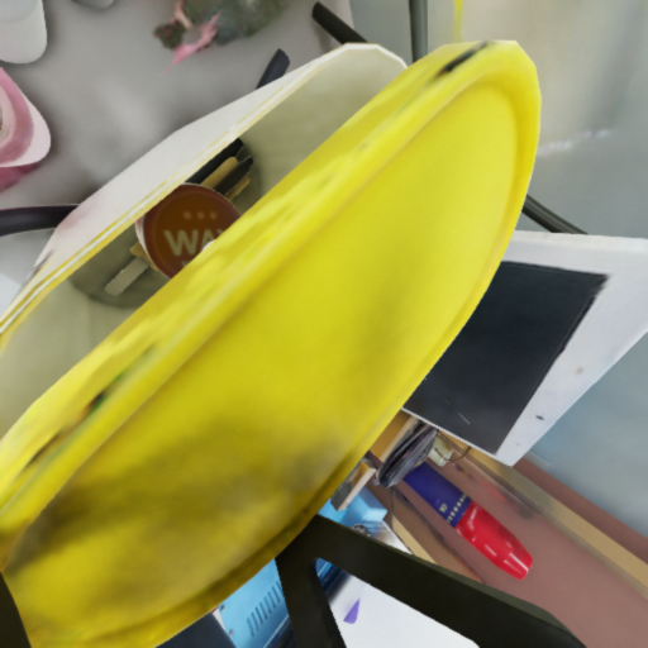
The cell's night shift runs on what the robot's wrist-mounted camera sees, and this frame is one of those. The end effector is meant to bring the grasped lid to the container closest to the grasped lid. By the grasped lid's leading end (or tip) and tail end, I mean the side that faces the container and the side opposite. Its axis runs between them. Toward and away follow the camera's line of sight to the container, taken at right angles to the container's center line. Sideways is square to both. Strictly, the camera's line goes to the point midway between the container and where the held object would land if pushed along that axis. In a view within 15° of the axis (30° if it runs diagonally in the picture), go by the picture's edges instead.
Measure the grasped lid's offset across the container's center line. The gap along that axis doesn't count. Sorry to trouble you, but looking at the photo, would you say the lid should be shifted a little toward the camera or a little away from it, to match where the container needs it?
toward

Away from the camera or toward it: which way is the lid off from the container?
away

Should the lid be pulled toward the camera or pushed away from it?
pulled

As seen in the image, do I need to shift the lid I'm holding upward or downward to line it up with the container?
upward

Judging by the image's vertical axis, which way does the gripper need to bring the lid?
Up

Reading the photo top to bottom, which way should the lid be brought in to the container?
Toward the top
